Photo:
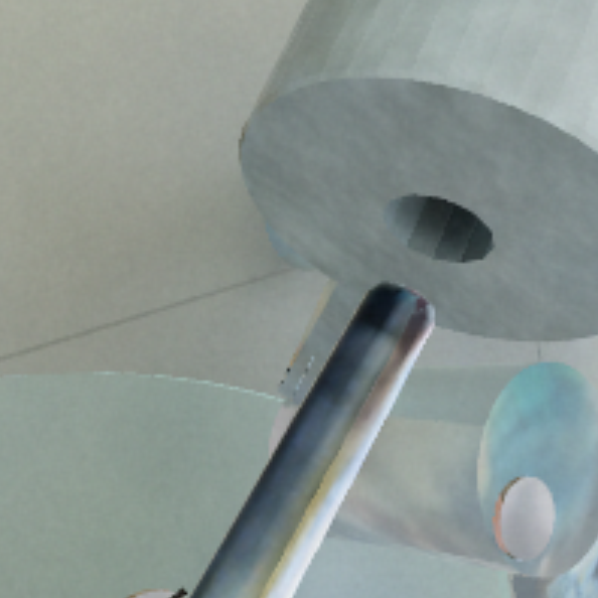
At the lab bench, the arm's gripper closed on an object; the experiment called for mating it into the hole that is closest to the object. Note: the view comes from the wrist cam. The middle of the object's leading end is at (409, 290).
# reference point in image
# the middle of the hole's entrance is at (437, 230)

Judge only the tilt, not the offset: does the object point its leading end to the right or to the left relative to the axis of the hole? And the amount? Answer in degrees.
5.8 deg right
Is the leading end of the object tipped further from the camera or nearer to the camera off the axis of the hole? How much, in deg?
15.7 deg nearer
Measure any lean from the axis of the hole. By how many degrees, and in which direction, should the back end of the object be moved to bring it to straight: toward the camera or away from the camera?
15.7°, toward the camera
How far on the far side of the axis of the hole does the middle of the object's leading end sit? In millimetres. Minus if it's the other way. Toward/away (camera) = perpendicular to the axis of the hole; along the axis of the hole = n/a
-5.2
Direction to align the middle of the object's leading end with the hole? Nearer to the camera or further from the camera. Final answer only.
Further
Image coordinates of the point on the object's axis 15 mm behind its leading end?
(332, 430)
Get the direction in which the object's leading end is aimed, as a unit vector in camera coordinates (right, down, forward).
[0.48, -0.88, -0.04]
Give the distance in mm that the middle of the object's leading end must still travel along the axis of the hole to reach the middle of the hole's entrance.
9.9 mm
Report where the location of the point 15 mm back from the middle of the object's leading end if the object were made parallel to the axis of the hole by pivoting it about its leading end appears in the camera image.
(349, 431)
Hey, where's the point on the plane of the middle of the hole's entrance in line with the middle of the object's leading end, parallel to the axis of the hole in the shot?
(446, 203)
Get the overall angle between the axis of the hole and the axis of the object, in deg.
16.7
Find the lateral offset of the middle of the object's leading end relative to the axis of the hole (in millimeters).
5.2
